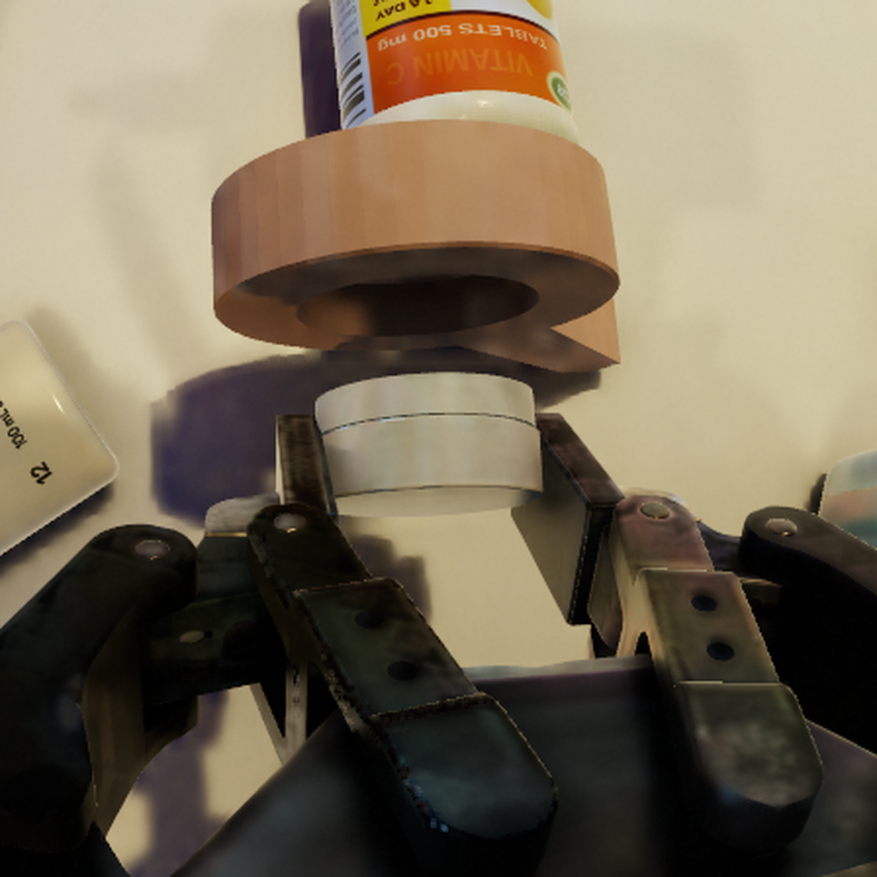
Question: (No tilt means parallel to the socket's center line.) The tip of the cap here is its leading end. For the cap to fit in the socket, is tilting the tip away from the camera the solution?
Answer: No
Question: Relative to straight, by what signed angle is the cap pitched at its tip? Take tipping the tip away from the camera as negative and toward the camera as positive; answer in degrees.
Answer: -5°
